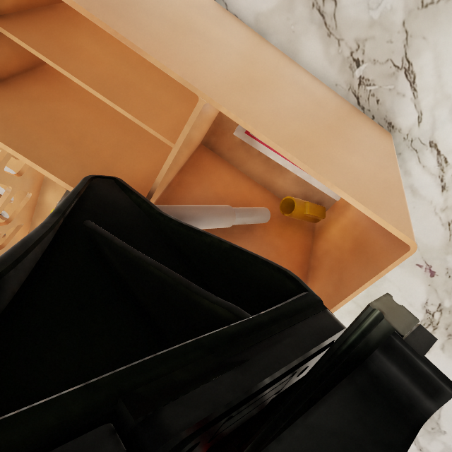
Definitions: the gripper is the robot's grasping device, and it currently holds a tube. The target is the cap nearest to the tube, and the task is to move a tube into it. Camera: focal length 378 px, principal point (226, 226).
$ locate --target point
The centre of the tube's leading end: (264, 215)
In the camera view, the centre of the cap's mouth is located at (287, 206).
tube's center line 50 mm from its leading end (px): (184, 217)
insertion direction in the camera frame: [0.66, 0.11, 0.75]
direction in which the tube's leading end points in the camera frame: [0.68, -0.04, 0.74]
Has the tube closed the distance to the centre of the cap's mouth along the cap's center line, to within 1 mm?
no
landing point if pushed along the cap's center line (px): (278, 218)
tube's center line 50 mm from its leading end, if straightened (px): (187, 197)
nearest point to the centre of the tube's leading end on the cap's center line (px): (273, 202)
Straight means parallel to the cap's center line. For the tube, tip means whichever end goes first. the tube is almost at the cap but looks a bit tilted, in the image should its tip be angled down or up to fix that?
its tip should be angled down.
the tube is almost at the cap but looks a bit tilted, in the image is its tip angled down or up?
its tip is angled up.
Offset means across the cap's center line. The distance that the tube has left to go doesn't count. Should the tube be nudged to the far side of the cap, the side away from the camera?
No
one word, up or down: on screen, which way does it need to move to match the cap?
up
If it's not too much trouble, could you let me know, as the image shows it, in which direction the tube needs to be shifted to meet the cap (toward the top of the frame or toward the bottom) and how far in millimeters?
Toward the top of the frame, 7.1 mm
